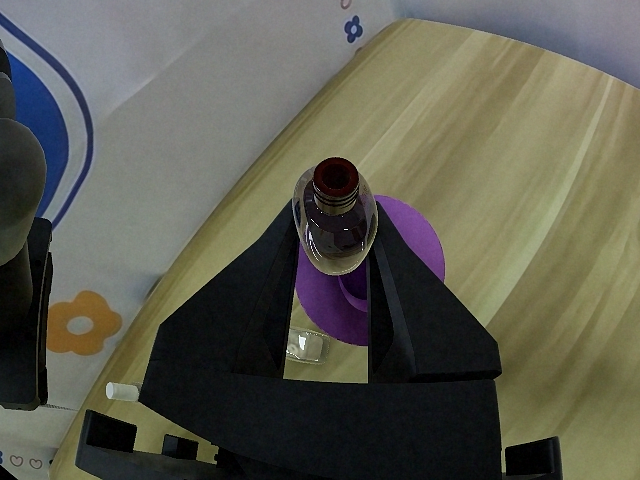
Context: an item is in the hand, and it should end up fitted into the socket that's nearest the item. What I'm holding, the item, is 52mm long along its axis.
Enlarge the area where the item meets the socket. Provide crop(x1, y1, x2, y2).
crop(220, 100, 460, 340)
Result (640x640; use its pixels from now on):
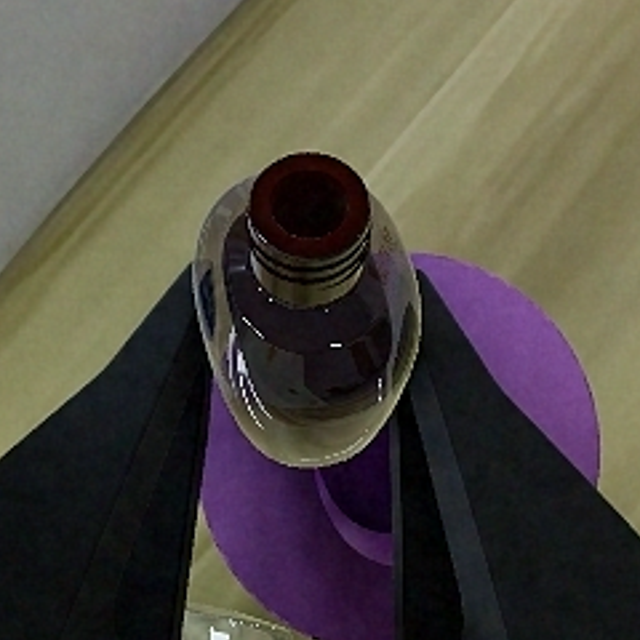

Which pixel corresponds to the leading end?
(302, 369)

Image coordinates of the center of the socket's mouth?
(403, 459)

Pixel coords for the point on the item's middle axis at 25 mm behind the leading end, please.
(305, 308)

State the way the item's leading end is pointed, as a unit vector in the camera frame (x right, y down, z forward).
[0.03, 0.31, 0.95]

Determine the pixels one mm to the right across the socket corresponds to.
6.1

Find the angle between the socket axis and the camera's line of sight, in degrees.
8

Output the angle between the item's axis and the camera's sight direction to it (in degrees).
18

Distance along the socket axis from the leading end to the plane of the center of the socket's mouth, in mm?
Can't tell exactly when looking along the axis: roughly 0 to 12 mm. A look from the side would settle it.

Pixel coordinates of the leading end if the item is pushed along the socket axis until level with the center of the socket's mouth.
(303, 369)

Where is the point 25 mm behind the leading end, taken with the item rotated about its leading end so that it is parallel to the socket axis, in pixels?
(298, 367)

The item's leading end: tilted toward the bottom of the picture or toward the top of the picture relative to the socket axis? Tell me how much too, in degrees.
18° down

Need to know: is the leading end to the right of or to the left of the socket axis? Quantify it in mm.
16.3 mm left

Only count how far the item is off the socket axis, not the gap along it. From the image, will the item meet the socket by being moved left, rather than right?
No

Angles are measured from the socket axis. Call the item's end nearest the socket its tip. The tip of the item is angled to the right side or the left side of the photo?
It is angled to the left side.

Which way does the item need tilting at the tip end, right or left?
Right

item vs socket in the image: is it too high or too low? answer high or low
high

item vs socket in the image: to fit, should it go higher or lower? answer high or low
low
